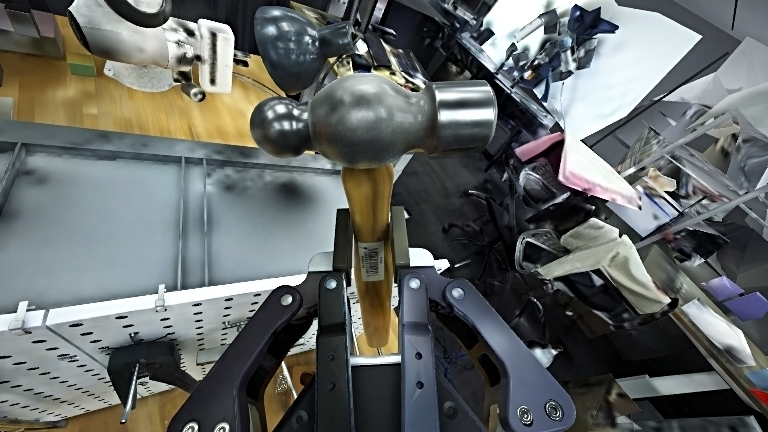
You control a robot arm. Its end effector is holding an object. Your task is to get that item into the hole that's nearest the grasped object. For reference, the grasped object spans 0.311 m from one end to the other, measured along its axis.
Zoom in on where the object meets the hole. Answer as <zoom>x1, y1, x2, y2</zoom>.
<zoom>280, 220, 480, 420</zoom>
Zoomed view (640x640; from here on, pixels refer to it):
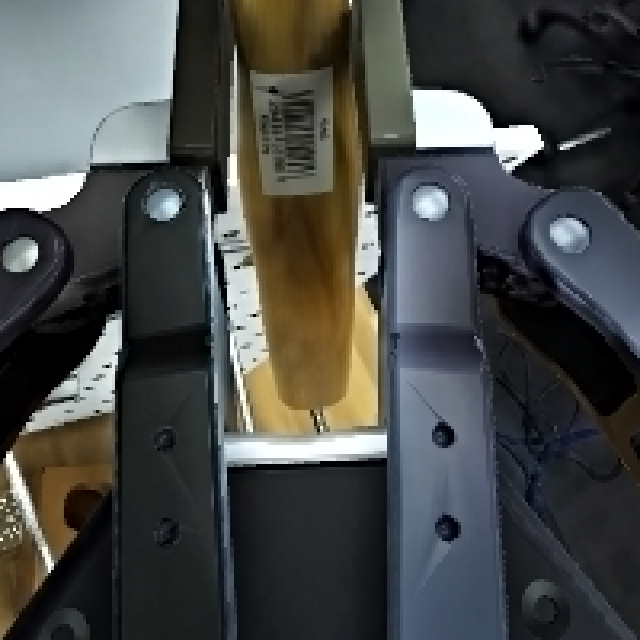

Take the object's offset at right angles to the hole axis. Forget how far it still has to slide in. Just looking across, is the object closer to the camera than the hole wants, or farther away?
farther away

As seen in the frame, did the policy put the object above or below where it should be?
Below

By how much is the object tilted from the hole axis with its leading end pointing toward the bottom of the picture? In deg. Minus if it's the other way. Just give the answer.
13

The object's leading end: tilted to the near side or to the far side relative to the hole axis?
Far side

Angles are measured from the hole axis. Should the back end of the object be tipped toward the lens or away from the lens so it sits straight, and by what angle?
Away from the lens, 23°
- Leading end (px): (312, 380)
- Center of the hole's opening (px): (91, 506)
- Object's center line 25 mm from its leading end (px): (311, 361)
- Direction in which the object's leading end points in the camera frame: [0.00, 0.63, 0.78]

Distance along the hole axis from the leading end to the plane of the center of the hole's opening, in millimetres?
Hard to tell from this far: roughly 303 to 370 mm. A closer look would settle it.
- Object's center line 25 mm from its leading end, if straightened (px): (341, 362)
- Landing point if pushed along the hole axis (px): (100, 507)
